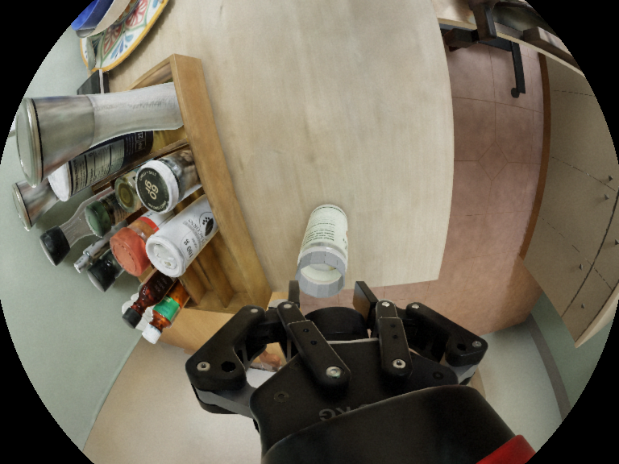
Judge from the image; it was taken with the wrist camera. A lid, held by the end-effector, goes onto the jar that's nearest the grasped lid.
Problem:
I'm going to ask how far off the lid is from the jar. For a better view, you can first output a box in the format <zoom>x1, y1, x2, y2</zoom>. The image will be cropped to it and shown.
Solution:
<zoom>280, 230, 430, 380</zoom>
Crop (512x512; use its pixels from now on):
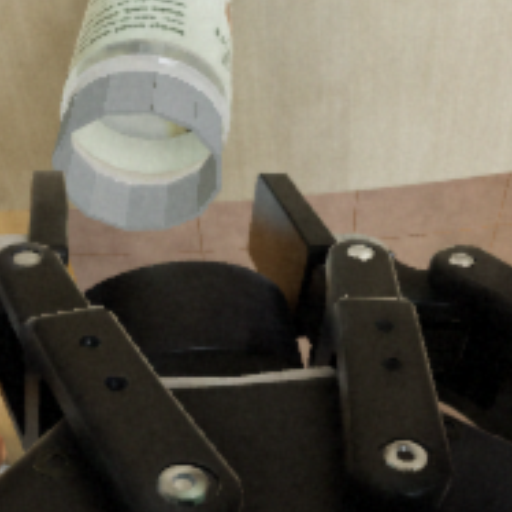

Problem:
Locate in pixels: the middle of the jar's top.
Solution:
(137, 174)

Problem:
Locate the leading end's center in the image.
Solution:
(172, 334)

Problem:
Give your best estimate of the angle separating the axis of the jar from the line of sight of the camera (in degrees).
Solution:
44.8 deg

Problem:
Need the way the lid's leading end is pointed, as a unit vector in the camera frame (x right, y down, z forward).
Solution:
[-0.05, -0.51, 0.86]

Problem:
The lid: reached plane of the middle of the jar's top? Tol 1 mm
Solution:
No

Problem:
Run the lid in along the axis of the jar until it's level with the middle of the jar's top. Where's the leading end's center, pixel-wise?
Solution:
(183, 177)

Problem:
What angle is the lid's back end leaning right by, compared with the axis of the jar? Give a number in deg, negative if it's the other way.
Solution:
10.2

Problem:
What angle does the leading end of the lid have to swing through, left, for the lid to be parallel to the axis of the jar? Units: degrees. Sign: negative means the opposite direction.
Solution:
-10.2

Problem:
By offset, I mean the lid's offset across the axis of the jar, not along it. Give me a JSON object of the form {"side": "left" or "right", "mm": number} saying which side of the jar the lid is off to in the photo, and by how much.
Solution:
{"side": "right", "mm": 11}

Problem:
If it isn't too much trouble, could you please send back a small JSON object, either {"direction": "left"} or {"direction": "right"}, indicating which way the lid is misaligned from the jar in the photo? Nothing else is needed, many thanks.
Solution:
{"direction": "right"}

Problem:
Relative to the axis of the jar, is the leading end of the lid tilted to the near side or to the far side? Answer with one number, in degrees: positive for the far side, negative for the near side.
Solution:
1.1
